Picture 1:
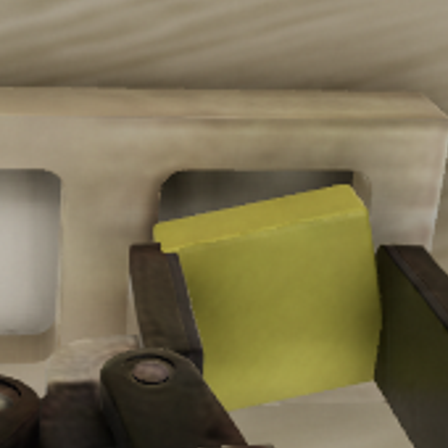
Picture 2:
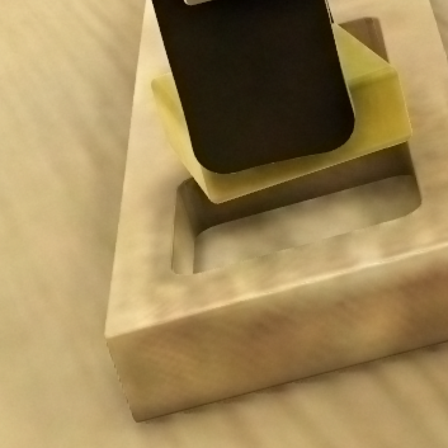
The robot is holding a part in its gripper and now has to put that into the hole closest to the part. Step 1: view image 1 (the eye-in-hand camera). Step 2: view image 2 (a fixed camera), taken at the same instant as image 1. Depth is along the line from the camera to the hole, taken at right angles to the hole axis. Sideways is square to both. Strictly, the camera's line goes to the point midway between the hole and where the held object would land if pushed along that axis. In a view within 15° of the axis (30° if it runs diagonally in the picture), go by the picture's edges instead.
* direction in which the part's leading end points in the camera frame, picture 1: [-0.06, -0.30, 0.95]

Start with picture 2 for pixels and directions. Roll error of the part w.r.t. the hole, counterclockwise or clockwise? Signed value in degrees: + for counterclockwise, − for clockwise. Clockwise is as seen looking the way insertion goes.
14
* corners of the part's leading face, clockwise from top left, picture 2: (167, 145), (350, 84), (416, 140), (213, 208)
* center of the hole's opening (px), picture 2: (291, 194)
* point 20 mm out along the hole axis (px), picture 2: (252, 70)
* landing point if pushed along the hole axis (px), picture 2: (300, 189)
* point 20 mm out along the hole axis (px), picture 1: (289, 332)

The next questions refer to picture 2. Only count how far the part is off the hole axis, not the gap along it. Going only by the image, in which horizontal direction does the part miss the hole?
Rightward
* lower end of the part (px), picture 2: (285, 142)

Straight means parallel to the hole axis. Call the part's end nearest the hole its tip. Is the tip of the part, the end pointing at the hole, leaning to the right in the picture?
No

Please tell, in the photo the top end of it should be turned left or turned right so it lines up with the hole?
left
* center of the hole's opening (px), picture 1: (258, 268)

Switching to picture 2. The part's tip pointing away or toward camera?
toward

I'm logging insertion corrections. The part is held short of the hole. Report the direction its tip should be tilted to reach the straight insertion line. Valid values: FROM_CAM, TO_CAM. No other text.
FROM_CAM
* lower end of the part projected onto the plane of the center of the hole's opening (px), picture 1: (253, 262)
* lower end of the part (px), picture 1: (264, 284)
